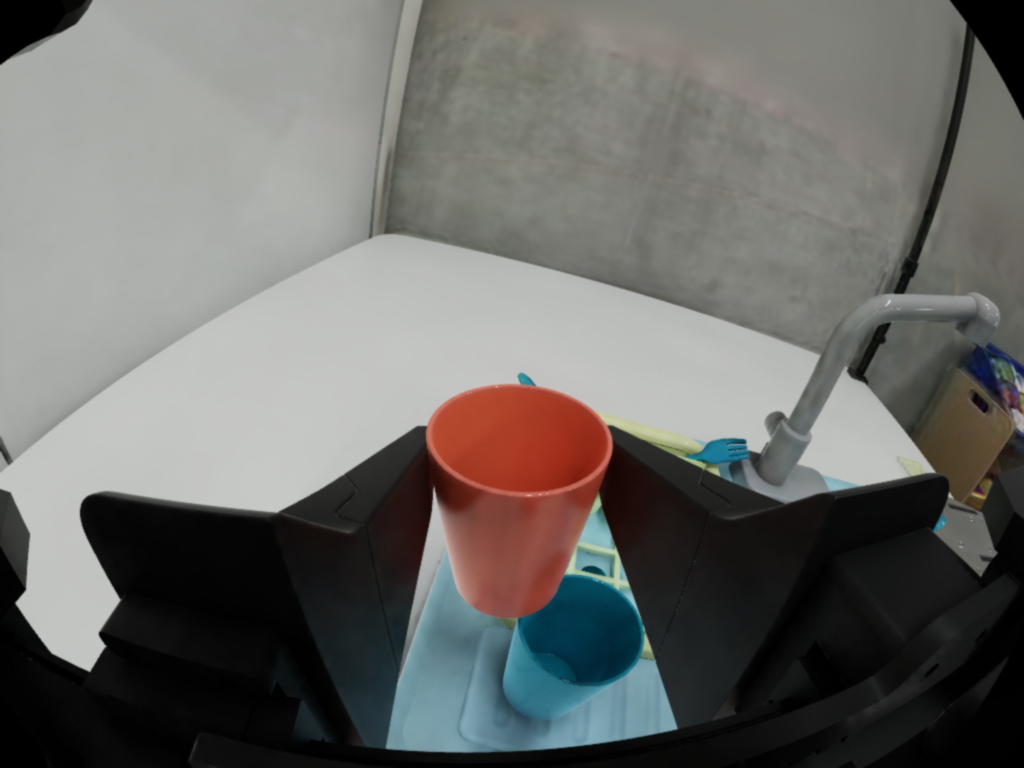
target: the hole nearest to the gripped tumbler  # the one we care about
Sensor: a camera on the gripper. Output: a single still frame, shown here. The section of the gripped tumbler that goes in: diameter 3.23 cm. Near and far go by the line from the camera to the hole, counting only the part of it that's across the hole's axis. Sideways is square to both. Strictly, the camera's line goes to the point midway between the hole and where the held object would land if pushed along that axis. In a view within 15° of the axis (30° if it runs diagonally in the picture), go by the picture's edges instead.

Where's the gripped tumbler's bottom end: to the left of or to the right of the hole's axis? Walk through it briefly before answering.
Leading end at (506, 575), hole at (583, 626)
Gap along the axis ≈ 10.1 mm
Pushed straight in, it lands at (500, 593)
Its miss has a component of 89.2 px left
Scale that way ≈ 3.23 px/mm
Offset = 89.2 / 3.23 = 27.6 mm
Answer: left
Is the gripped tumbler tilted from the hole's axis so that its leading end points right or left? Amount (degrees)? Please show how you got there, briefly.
Leading end at (506, 575)
50 mm back along its center line: (519, 441)
If it were straight, that would be at (549, 448)
The difference has a component of 29.4 px left
At about 4.46 px/mm, that's 29.4 / 4.46 = 6.6 mm
Its tail end leans asin(6.6 / 50) = 8° that way, so its leading end points right
Answer: right, 8 degrees
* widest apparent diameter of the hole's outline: 122 px
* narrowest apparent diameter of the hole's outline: 101 px
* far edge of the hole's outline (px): (601, 582)
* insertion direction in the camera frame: [-0.19, 0.84, 0.51]
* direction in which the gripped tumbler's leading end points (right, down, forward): [-0.06, 0.86, 0.50]
